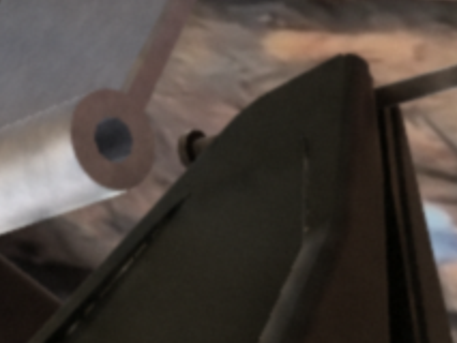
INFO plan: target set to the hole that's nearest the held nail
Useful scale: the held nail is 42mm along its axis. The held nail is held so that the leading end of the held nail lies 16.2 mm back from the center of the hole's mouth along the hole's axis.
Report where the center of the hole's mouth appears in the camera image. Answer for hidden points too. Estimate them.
(113, 139)

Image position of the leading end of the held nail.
(191, 152)

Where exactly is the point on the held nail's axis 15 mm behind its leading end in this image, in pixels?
(319, 115)

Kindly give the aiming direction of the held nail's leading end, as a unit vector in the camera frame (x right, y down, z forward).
[-0.80, 0.26, 0.53]

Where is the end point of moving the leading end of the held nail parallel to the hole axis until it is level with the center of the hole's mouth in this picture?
(88, 188)

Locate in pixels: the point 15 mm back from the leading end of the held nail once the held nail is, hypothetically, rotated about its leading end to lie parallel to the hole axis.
(298, 114)

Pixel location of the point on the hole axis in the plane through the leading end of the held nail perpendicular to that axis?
(215, 101)

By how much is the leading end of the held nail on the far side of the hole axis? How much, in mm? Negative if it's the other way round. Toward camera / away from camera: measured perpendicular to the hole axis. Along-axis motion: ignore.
-5.1

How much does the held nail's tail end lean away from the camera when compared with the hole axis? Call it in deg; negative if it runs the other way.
10.4

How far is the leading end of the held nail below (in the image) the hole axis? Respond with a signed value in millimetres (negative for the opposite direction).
3.7
